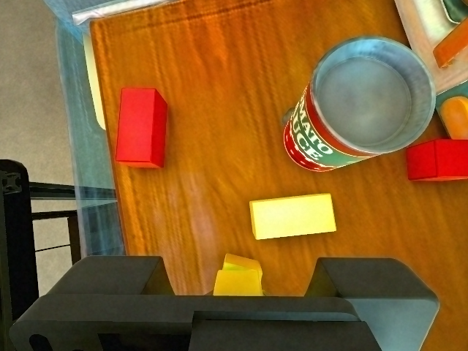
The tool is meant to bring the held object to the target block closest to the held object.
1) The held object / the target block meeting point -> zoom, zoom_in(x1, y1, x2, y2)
zoom_in(190, 220, 290, 320)
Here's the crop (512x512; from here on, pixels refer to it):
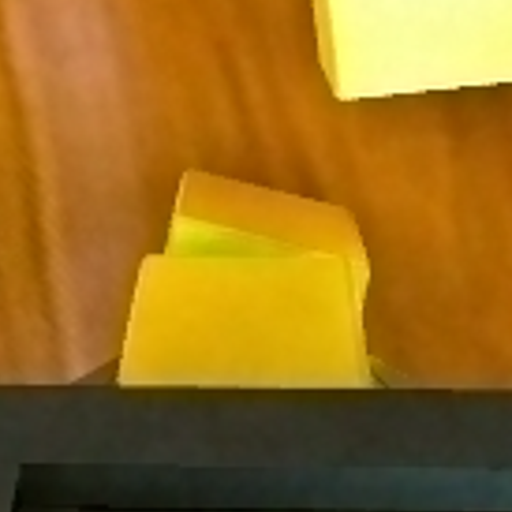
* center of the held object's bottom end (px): [248, 356]
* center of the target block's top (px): [249, 343]
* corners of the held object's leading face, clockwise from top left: [140, 251], [353, 252], [352, 459], [144, 458]
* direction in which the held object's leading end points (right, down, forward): [0.02, -0.11, 0.99]
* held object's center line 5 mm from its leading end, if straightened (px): [248, 371]
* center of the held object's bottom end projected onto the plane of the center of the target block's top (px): [248, 341]

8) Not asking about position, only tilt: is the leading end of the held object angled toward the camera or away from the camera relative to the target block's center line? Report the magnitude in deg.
toward, 13 degrees

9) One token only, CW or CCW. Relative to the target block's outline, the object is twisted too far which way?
CCW

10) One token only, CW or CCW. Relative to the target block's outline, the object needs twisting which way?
CW

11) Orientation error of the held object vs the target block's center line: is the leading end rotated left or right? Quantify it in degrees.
0 degrees
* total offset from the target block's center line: 0.3 mm
